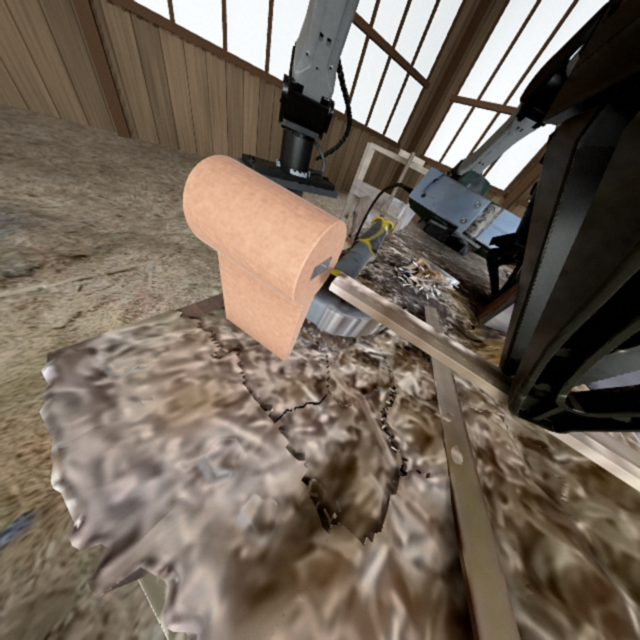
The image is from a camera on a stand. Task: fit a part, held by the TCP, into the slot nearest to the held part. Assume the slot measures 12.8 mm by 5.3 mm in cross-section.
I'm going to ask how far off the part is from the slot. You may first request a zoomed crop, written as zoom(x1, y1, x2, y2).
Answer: zoom(280, 200, 430, 350)
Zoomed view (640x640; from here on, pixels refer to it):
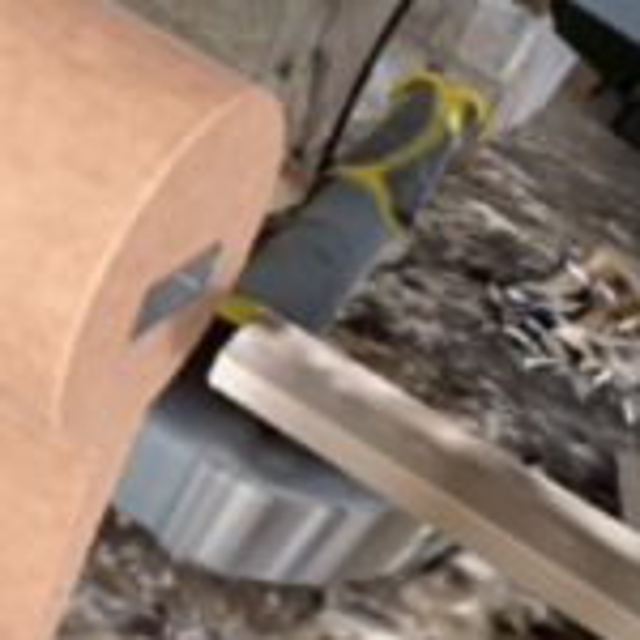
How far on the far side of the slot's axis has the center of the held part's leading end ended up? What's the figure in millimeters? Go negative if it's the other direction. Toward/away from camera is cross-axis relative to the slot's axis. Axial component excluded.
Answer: 1.1
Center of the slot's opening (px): (177, 289)
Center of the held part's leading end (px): (231, 340)
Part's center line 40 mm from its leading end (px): (596, 568)
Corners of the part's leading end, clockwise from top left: (213, 346), (260, 303), (246, 334), (199, 379)
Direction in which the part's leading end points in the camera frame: [-0.82, -0.55, 0.13]
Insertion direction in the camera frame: [-0.82, -0.56, 0.15]
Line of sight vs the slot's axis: 73°
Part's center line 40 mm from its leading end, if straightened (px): (596, 572)
